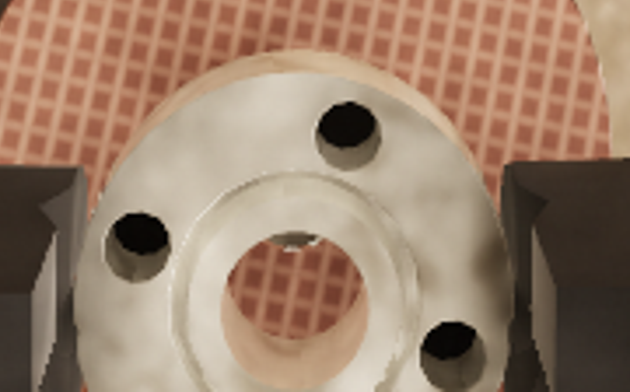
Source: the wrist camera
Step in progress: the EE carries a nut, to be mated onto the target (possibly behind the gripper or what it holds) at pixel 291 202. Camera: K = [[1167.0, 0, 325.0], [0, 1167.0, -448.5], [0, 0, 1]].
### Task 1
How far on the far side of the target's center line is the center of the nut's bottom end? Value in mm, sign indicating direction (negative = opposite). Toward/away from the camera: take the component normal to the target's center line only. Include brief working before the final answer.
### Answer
Leading end at [295, 265], target at [291, 202]
Gap along the axis ≈ 20.6 mm
Pushed straight on, it lands at [295, 154]
Its miss has a component of 47.3 px to the near side
Scale that way ≈ 11.86 px/mm
Offset = 47.3 / 11.86 = 4.0 mm
Answer: -4.0
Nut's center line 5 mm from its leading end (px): [294, 302]
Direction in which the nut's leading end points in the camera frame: [-0.02, 0.10, 0.99]
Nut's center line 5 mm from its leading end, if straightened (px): [295, 300]
